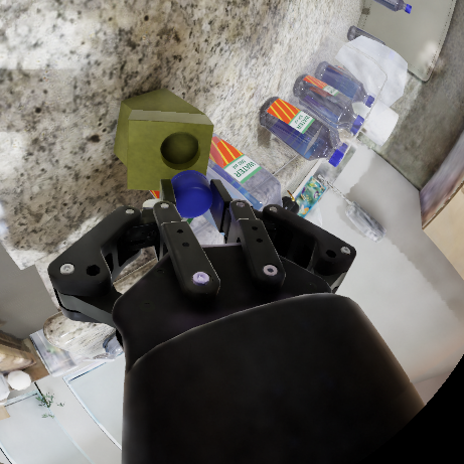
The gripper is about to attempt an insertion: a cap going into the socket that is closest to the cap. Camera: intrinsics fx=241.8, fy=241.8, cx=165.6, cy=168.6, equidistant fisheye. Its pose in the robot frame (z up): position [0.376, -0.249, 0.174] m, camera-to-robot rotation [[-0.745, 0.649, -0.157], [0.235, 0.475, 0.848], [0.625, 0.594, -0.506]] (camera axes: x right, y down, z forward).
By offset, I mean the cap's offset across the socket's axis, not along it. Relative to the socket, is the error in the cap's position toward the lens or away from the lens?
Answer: Away from the lens

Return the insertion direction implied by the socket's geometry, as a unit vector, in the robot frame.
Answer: [-0.41, 0.53, -0.74]

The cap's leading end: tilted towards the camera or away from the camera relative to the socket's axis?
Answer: towards

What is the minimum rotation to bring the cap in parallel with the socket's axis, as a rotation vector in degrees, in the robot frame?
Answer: [4, 0, -2]

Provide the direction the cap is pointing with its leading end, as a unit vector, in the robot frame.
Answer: [-0.43, 0.46, -0.78]

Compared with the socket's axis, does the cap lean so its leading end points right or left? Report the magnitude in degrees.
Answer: left, 0.4 degrees

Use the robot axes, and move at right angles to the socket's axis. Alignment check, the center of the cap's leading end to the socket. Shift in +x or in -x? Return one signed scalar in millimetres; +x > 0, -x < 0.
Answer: -6.0

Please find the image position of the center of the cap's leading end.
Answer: [188, 187]

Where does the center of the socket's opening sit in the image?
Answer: [180, 151]

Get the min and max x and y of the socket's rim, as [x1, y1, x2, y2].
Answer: [160, 131, 200, 169]

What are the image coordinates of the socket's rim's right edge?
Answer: [200, 147]

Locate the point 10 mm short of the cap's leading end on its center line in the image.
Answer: [190, 196]

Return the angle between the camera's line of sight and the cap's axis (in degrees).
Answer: 36.8 degrees

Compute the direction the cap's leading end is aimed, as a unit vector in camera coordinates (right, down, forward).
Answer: [-0.06, -0.52, 0.85]

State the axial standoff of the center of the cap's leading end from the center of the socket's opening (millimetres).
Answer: 26.1 mm

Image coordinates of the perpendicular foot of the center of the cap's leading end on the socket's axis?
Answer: [183, 166]

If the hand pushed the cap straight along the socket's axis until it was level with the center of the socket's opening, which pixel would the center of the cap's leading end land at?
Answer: [184, 171]
